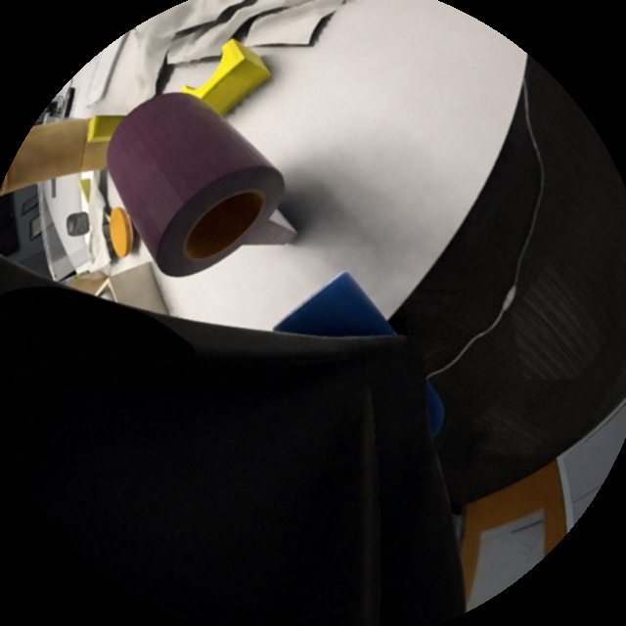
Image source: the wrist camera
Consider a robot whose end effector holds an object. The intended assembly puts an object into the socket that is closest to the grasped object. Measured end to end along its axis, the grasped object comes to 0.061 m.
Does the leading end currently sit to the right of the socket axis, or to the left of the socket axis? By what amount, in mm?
6.0 mm right

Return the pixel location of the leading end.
(307, 298)

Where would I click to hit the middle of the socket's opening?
(225, 227)

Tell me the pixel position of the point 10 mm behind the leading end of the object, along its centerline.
(327, 323)

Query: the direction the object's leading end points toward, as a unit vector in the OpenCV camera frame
[-0.63, -0.77, -0.09]

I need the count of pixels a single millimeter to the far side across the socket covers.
1.2

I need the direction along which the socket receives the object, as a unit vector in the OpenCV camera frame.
[-0.63, -0.77, -0.08]

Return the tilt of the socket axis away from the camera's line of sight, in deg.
65

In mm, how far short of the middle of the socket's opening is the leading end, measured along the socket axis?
35.7 mm

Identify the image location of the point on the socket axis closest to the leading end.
(292, 311)

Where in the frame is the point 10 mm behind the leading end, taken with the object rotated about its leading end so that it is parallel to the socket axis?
(327, 324)

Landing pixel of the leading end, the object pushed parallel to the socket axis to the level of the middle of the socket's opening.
(238, 214)
